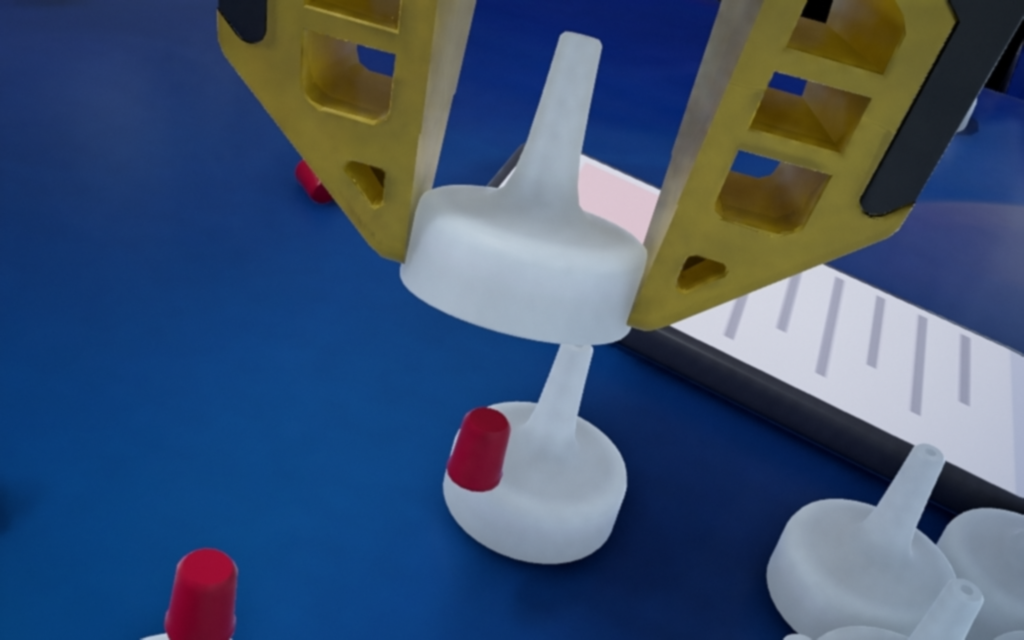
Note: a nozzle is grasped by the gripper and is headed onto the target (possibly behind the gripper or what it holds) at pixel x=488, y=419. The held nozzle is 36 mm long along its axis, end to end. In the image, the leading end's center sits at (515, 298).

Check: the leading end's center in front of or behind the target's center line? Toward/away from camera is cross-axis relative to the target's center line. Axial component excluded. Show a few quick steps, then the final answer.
Leading end at (515, 298), target at (488, 419)
Gap along the axis ≈ 22.2 mm
Pushed straight on, it lands at (480, 424)
Its miss has a component of 6.7 px toward the viewer
Scale that way ≈ 4.19 px/mm
Offset = 6.7 / 4.19 = 1.6 mm
=> In front

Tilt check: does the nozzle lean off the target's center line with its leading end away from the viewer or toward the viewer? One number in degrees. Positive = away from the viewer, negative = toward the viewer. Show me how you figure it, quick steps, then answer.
If it were straight, the nozzle would be seen about 58° from end-on
It's seen about 74° from end-on
Its back end leans 74 - 58 = 16° away from the viewer, so its leading end points toward the viewer
=> -16
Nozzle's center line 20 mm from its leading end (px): (551, 157)
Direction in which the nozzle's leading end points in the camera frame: [-0.24, 0.92, 0.30]
